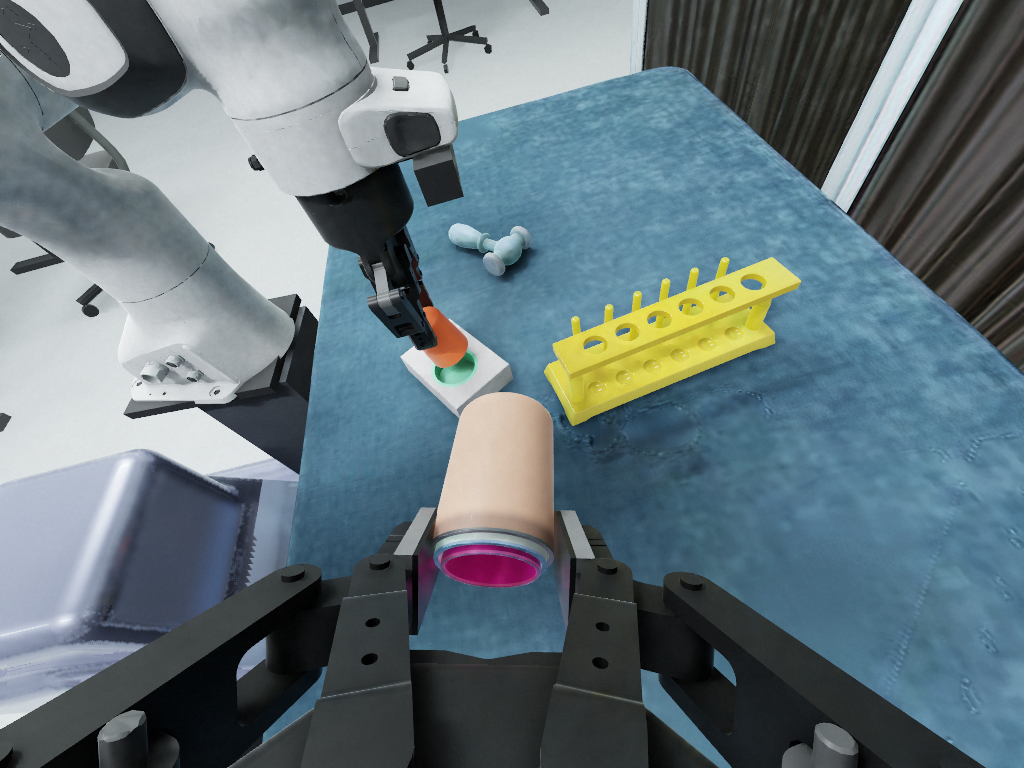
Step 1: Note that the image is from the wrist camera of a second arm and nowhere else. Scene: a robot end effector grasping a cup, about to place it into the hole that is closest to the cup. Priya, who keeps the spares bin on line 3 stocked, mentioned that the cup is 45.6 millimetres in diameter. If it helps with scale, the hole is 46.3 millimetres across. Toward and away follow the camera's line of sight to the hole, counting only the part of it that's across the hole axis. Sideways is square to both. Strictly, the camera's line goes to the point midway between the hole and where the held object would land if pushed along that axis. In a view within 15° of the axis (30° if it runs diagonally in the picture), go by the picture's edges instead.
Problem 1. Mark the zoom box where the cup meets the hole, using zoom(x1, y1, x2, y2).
zoom(400, 310, 500, 410)
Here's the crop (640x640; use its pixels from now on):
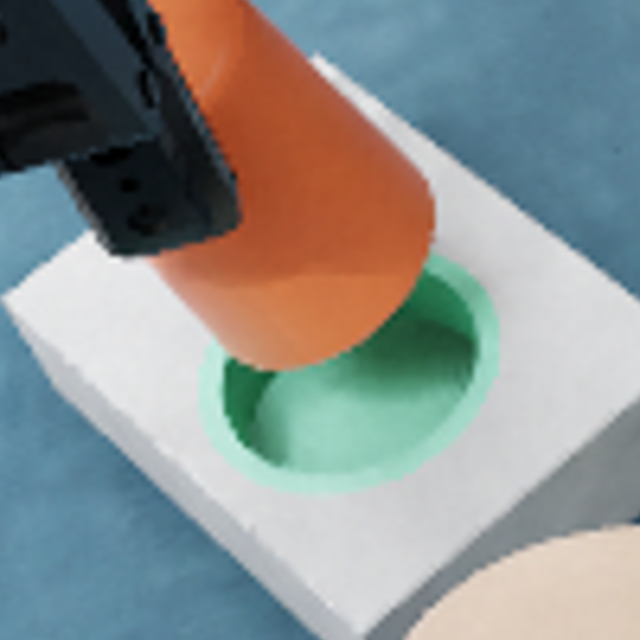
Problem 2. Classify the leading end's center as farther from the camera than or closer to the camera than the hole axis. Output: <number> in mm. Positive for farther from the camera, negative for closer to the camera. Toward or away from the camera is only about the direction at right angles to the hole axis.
10
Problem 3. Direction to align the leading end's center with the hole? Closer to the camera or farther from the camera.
Closer
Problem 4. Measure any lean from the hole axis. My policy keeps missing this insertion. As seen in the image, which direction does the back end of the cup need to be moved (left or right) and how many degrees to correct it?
Right, 14 degrees
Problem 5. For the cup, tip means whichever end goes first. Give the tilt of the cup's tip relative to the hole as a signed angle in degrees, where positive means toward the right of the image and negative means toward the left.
+14°
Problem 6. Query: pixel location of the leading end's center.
(320, 256)
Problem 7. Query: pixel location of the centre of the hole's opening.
(348, 365)
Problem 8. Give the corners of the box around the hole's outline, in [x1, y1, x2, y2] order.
[220, 261, 478, 474]
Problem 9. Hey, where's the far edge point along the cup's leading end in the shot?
(284, 175)
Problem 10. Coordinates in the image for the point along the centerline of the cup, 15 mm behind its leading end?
(273, 208)
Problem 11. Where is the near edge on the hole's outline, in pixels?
(392, 459)
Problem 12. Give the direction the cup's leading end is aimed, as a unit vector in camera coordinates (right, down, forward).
[0.41, 0.48, 0.77]
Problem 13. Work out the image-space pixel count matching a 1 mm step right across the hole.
5.8
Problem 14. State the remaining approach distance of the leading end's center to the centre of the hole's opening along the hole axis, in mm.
17 mm
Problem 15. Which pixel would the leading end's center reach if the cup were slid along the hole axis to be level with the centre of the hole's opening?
(348, 317)
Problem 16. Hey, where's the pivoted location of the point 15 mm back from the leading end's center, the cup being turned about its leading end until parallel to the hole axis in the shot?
(294, 200)
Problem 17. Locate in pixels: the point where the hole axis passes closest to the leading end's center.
(320, 305)
